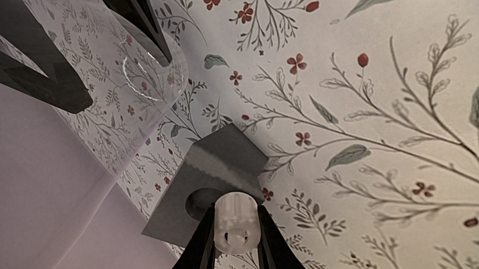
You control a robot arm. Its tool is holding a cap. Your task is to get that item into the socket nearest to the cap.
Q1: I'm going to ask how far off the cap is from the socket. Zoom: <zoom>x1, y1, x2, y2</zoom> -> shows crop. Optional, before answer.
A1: <zoom>130, 99, 300, 269</zoom>
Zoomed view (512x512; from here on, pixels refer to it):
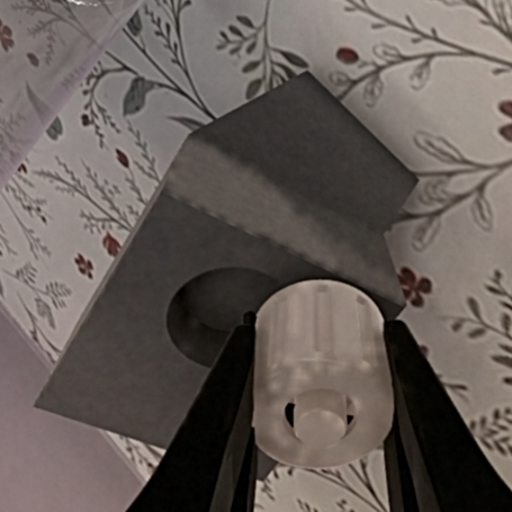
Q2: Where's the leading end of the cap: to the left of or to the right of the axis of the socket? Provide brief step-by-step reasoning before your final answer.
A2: Leading end at [318, 334], socket at [233, 321]
Gap along the axis ≈ 6.1 mm
Pushed straight in, it lands at [316, 313]
Its miss has a component of 83.2 px right
Scale that way ≈ 4.52 px/mm
Offset = 83.2 / 4.52 = 18.4 mm
Answer: right
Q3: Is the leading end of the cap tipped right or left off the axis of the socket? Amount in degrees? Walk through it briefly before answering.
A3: Leading end at [318, 334]
20 mm back along its center line: [320, 423]
If it were straight, that would be at [326, 425]
The difference has a component of 6.4 px left
At about 5.76 px/mm, that's 6.4 / 5.76 = 1.1 mm
Its back end leans asin(1.1 / 20) = 3° that way, so its leading end points right
Answer: 3 degrees right
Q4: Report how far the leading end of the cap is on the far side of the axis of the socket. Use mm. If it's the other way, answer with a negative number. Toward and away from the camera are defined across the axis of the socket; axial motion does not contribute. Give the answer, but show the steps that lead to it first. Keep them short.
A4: Leading end at [318, 334], socket at [233, 321]
Gap along the axis ≈ 6.1 mm
Pushed straight in, it lands at [316, 313]
Its miss has a component of 5.1 px to the near side
Scale that way ≈ 3.57 px/mm
Offset = 5.1 / 3.57 = 1.4 mm
Answer: -1.4
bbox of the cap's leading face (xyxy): [251, 279, 384, 385]
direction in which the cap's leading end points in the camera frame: [-0.04, -0.32, 0.95]
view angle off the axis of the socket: 44 degrees
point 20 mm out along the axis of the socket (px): [223, 404]
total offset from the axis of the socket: 18.5 mm
